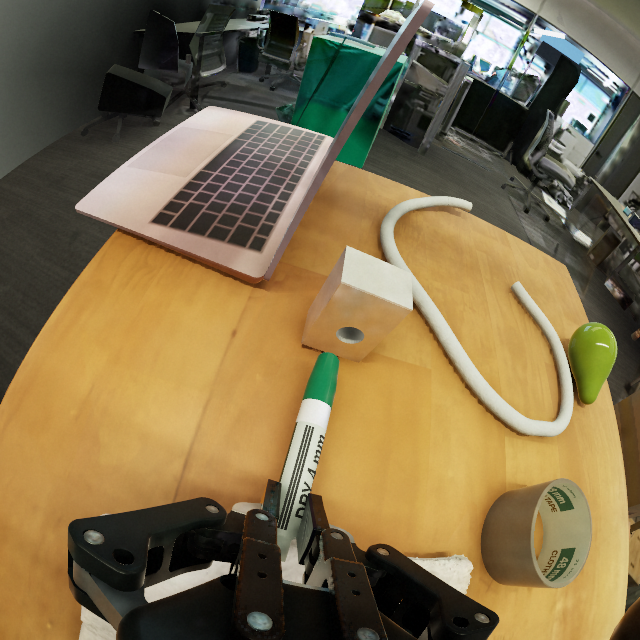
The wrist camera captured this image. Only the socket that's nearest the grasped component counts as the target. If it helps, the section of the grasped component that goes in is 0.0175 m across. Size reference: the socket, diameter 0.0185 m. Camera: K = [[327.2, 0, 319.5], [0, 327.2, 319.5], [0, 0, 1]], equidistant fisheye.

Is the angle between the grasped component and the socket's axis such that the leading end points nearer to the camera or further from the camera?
Further
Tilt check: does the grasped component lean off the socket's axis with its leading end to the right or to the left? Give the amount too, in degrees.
6° right
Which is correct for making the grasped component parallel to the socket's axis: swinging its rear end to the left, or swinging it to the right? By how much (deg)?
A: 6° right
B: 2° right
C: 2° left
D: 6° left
A
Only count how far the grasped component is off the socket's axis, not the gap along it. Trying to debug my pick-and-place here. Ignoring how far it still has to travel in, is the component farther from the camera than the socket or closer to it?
Farther
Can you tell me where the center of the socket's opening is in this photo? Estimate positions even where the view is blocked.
x=350, y=335
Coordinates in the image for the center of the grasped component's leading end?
x=329, y=357
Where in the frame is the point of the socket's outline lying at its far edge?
x=348, y=343
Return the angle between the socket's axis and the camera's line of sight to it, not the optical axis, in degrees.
55
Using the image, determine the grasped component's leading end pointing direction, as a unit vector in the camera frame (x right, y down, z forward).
[0.25, -0.75, 0.62]
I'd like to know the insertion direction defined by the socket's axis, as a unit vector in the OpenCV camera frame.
[0.15, -0.78, 0.60]
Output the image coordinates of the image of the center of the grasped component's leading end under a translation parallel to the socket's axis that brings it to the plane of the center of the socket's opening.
x=332, y=334
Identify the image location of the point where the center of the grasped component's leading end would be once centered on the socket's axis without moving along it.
x=347, y=358
